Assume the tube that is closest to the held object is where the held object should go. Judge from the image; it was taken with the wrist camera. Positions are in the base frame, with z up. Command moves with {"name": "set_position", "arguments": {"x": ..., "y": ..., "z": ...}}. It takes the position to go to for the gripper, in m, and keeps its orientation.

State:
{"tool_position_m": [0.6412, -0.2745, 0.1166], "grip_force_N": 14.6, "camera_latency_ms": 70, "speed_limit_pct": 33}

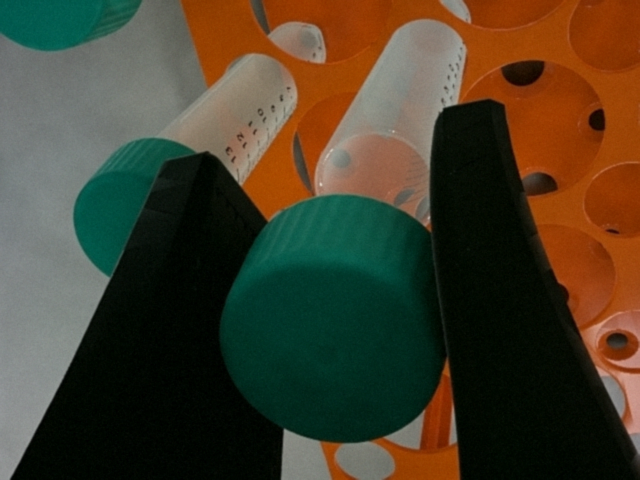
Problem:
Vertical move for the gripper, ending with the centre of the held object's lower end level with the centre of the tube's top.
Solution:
{"name": "set_position", "arguments": {"x": 0.6412, "y": -0.2745, "z": 0.0924}}

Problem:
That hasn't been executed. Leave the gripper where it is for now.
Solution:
{"name": "set_position", "arguments": {"x": 0.6412, "y": -0.2745, "z": 0.1166}}
